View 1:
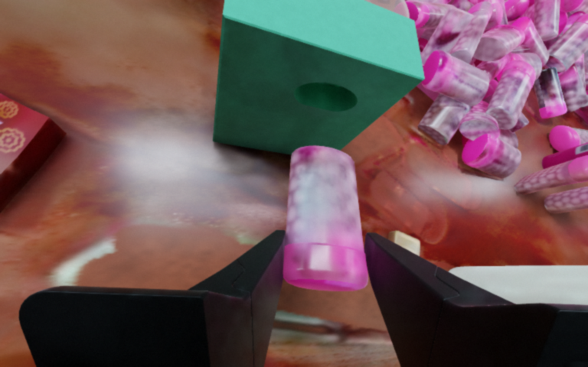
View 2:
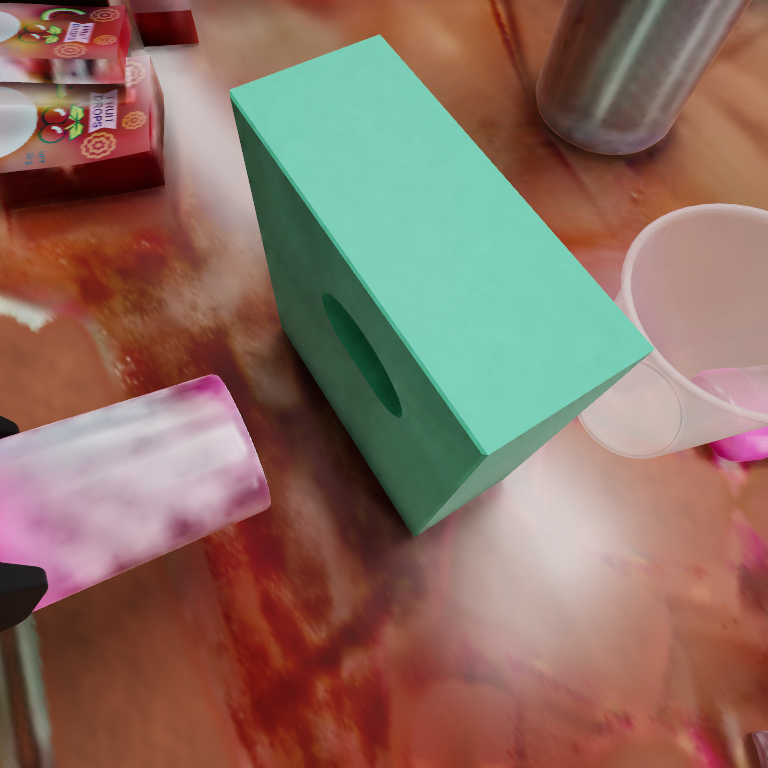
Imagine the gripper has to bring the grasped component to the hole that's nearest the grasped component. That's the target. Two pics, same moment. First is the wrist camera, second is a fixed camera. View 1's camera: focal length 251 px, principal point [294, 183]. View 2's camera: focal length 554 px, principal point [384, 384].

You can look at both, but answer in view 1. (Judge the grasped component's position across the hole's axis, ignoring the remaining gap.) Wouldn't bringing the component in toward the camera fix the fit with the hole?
Yes
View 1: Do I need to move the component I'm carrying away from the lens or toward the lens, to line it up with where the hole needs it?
I need to move it toward the lens.
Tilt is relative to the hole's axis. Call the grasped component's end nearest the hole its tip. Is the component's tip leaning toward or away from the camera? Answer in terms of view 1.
It's leaning away from the camera.
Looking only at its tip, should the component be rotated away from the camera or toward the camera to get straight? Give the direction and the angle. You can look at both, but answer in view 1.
Toward the camera, 12°
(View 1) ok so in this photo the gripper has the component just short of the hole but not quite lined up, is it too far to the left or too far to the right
too far to the left
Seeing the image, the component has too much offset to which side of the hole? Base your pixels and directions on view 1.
The left
